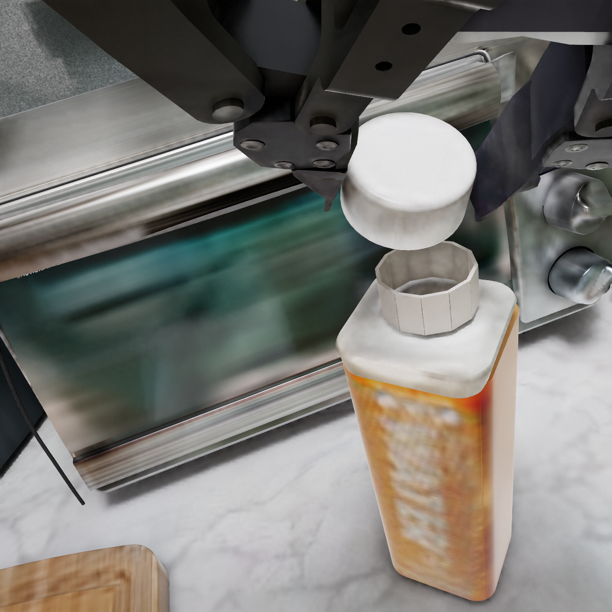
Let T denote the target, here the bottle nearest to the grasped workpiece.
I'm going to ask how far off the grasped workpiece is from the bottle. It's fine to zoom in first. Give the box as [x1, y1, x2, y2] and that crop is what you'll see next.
[270, 60, 540, 330]
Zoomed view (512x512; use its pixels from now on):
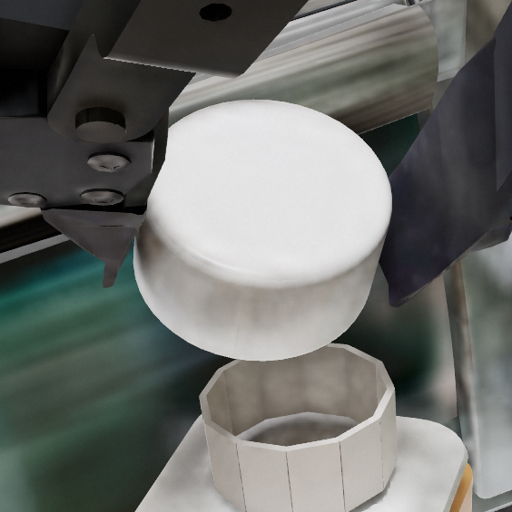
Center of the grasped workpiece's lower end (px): (250, 269)
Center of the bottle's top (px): (294, 392)
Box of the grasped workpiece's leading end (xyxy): [133, 183, 368, 364]
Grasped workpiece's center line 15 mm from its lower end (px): (263, 209)
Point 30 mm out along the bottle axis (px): (279, 253)
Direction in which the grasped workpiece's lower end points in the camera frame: [0.00, 0.51, 0.86]
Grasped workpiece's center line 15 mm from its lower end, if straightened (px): (240, 191)
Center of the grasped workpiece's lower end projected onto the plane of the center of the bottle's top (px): (266, 394)
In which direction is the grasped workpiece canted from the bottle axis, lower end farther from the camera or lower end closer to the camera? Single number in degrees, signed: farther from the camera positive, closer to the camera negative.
22
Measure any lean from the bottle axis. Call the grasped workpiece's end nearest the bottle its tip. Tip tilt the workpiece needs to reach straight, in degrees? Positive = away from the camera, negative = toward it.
-22°
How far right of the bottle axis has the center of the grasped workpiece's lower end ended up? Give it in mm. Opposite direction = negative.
-5
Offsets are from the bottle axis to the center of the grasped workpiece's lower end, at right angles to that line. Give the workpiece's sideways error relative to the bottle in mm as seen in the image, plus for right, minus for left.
-5 mm
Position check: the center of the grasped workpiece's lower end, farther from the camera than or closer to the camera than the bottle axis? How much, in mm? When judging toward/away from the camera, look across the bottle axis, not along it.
1 mm farther
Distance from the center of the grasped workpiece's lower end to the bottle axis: 5 mm
